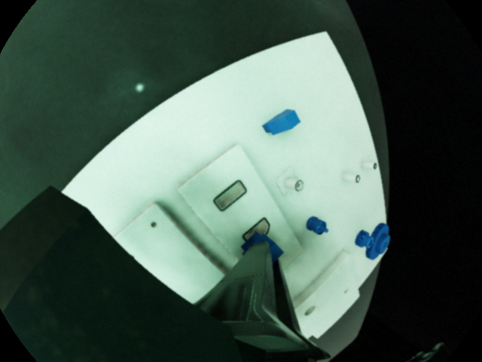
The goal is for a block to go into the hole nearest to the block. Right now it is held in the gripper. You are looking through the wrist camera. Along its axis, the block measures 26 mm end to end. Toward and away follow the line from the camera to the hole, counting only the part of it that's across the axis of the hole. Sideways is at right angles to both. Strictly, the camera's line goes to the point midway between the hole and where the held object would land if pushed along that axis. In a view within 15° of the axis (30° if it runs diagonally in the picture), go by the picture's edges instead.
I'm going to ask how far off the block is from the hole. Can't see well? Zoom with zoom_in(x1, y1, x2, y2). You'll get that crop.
zoom_in(190, 210, 290, 310)
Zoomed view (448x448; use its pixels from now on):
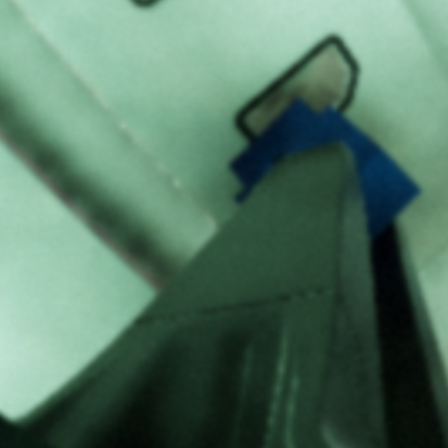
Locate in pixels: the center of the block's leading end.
[276, 144]
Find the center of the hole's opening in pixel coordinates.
[303, 102]
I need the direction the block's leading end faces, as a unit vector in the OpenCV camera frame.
[-0.36, -0.16, 0.92]
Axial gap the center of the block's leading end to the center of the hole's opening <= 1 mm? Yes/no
Yes
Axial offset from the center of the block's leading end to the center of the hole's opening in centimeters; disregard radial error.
0.02 cm
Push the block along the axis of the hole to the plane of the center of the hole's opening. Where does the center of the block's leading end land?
[276, 143]
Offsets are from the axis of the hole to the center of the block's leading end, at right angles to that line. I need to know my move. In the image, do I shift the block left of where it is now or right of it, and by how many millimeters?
Right of it, 8.3 mm
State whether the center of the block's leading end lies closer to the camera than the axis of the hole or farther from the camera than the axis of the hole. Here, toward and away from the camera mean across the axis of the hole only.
Farther
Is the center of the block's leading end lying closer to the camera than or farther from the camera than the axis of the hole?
Farther
